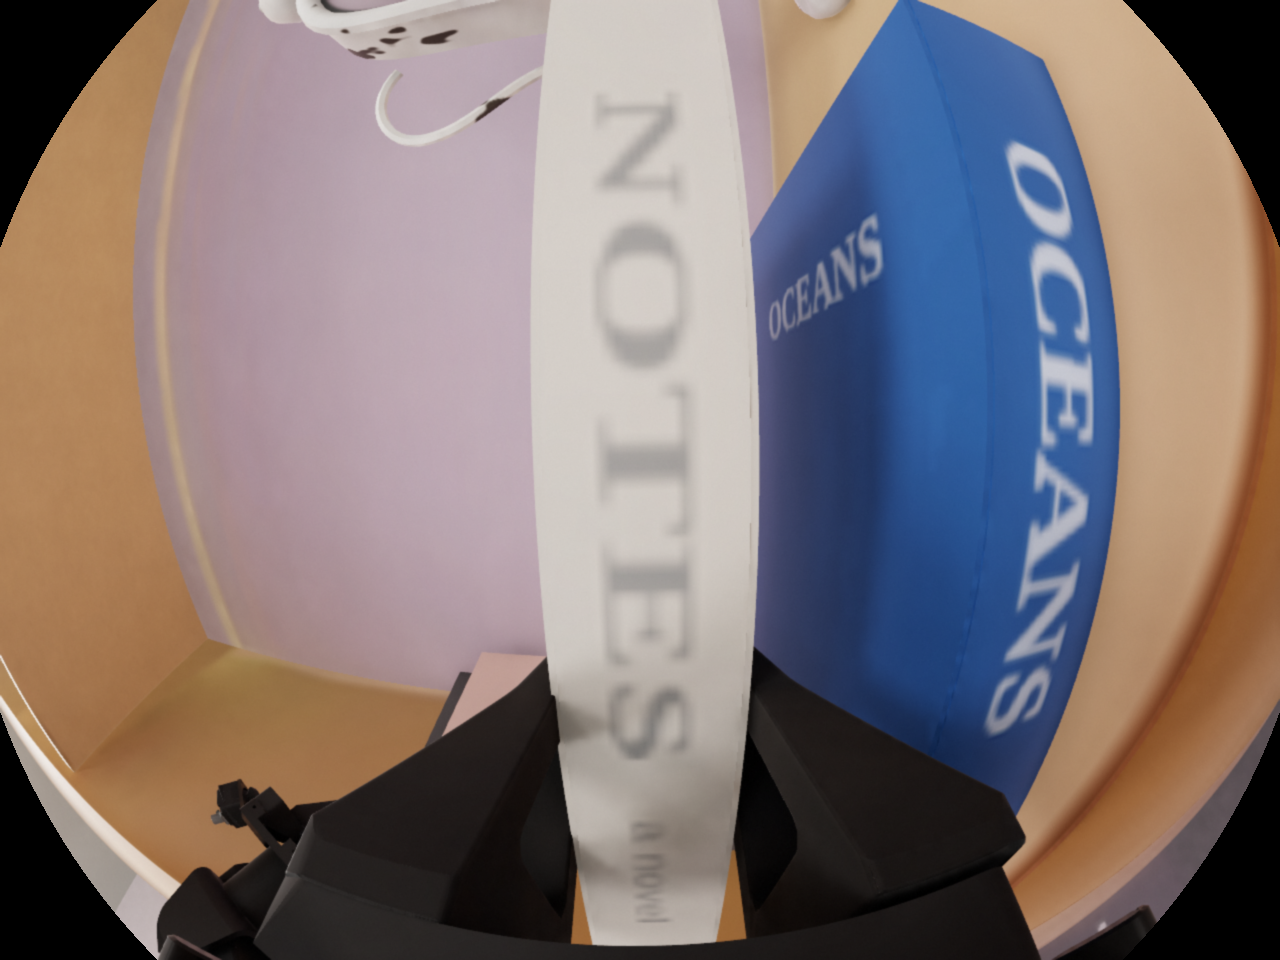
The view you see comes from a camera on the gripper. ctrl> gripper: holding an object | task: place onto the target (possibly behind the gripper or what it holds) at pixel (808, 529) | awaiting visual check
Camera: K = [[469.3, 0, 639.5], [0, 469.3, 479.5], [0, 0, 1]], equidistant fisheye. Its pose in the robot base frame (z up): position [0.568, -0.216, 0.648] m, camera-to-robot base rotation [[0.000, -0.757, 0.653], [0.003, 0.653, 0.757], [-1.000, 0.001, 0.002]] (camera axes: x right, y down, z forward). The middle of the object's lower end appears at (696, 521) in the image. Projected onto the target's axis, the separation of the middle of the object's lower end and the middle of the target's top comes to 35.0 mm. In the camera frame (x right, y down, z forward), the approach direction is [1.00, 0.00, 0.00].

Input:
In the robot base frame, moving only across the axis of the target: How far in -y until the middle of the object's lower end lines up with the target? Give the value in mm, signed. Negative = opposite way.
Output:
3.7
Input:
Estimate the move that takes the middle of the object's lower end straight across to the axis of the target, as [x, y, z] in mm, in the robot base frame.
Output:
[-6.4, -3.7, 0.0]
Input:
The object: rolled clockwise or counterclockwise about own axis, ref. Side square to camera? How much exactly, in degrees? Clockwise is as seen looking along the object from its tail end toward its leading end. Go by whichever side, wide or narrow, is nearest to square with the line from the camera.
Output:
12° clockwise
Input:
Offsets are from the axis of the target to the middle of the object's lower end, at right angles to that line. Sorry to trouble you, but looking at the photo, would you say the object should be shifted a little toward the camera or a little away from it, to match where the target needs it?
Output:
toward
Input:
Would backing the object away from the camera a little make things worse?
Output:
Yes
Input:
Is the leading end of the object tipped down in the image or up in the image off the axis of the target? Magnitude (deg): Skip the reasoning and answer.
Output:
1° up
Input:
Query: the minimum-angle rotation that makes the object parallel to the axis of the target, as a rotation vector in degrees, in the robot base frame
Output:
[1, 0, 0]
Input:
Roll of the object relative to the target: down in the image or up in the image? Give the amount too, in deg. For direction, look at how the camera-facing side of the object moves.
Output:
1° up
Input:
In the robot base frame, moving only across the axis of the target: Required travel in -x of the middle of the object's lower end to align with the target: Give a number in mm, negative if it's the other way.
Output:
6.4
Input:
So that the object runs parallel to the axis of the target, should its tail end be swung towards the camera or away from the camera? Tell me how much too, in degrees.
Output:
1° towards
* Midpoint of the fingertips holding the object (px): (651, 647)
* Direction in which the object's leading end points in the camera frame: [1.00, -0.02, -0.01]
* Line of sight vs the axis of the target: 70°
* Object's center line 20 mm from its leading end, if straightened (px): (633, 522)
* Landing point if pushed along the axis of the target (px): (801, 520)
